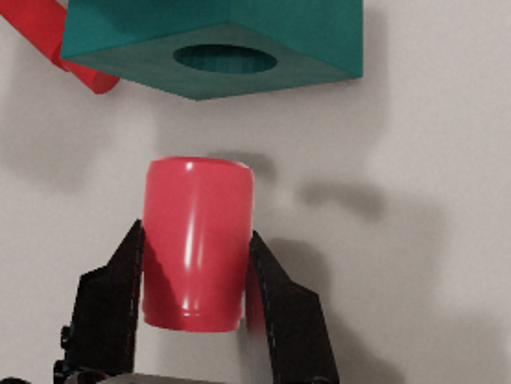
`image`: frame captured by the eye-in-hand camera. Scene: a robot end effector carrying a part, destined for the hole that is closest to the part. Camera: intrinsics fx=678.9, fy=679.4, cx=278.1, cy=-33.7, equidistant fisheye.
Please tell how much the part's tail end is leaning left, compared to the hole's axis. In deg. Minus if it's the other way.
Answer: 0
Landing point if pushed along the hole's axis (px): (209,53)
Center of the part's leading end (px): (201,160)
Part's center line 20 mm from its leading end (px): (196,238)
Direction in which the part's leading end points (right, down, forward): [0.05, -0.93, 0.36]
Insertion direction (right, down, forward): [0.04, -0.91, 0.40]
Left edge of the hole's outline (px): (171,55)
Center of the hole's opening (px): (224,60)
